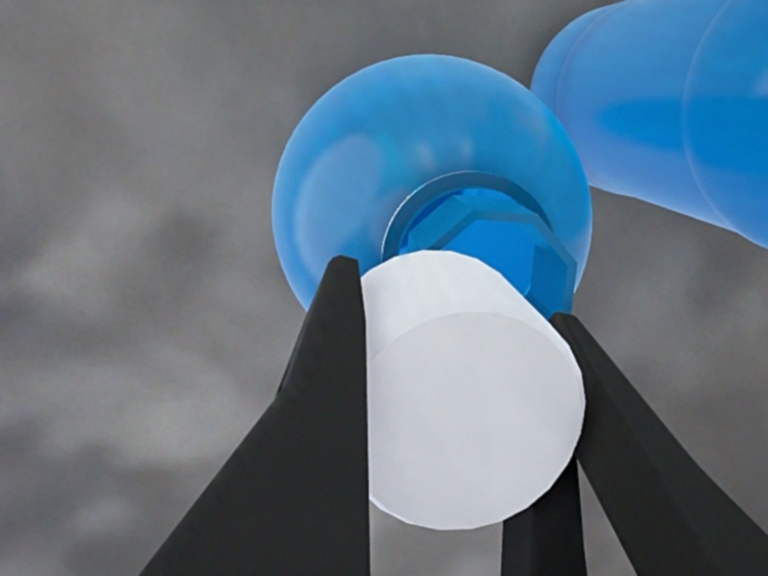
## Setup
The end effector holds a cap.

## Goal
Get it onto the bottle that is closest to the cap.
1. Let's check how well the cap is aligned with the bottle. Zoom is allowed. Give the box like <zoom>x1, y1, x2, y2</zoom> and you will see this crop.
<zoom>130, 60, 590, 520</zoom>
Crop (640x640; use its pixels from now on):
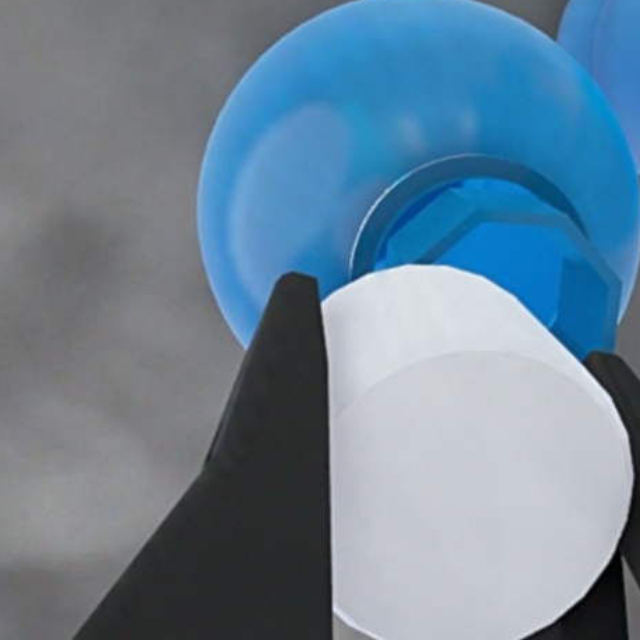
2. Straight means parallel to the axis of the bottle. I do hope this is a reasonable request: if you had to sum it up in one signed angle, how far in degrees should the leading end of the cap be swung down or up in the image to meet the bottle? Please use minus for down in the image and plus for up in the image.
-4.2°
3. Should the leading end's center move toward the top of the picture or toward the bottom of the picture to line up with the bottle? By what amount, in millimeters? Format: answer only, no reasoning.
7.8 mm up
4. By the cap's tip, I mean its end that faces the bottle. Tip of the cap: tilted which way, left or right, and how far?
3.8° to the left
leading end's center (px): (415, 407)
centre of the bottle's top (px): (510, 319)
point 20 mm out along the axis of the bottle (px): (553, 366)
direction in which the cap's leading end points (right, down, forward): [-0.14, -0.28, 0.95]
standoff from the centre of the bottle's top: 6.5 mm
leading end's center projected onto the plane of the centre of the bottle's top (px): (408, 390)
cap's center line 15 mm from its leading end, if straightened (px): (435, 454)
